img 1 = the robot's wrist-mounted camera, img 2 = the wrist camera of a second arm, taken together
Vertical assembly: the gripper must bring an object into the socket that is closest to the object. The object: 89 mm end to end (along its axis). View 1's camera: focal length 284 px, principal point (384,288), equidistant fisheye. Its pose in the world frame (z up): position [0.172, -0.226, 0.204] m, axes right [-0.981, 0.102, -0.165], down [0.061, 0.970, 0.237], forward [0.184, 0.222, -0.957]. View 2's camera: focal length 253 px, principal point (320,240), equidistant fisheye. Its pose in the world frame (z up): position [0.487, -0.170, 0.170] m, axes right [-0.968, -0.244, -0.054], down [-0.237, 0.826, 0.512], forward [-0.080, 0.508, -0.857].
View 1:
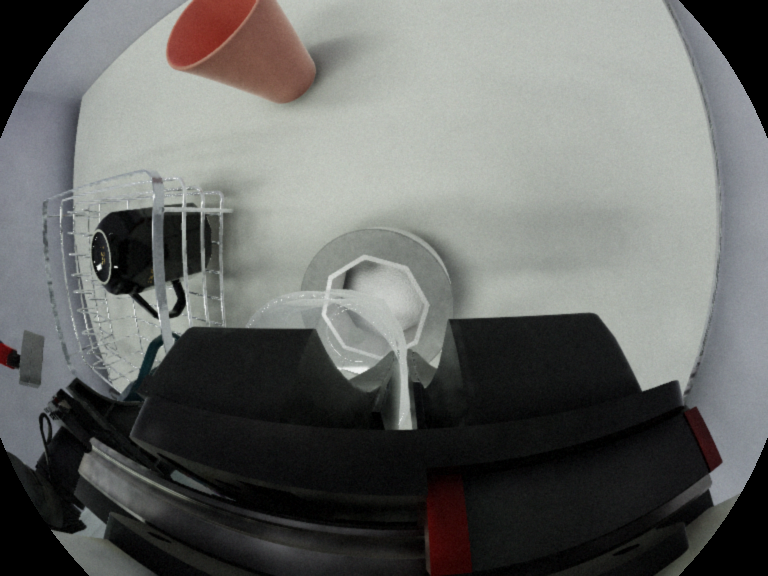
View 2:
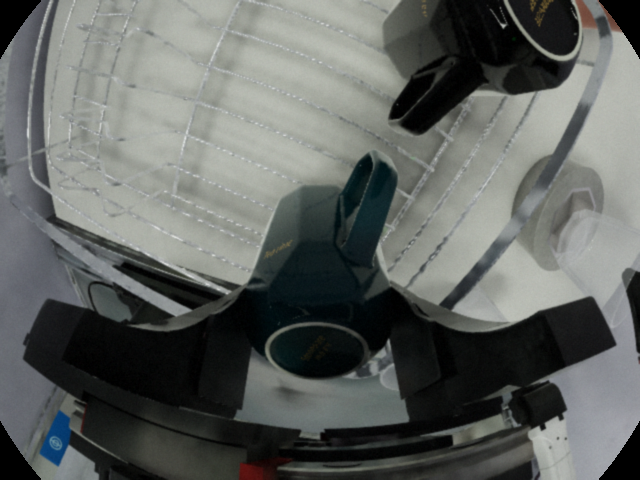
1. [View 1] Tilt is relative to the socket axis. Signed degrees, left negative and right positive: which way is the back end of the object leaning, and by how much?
+2°

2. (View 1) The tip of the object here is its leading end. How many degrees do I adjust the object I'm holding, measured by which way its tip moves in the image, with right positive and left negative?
2°

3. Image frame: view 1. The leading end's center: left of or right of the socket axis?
left

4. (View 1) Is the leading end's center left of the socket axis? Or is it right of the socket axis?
left

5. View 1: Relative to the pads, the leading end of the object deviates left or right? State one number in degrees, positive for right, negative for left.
3

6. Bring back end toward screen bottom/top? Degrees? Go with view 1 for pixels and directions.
Toward screen bottom, 8°

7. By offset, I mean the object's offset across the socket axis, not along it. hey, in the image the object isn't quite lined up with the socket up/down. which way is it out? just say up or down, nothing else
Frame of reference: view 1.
down
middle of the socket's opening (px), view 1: (373,310)
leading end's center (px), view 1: (357,334)
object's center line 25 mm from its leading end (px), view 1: (349,344)
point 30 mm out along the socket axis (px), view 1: (364,324)
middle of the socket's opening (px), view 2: (573,223)
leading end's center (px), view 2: (574,239)
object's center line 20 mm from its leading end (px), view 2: (587,248)
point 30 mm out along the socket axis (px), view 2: (591,238)
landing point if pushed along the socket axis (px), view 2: (564,231)
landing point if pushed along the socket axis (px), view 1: (362,326)

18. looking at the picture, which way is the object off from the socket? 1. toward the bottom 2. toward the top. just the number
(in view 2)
1
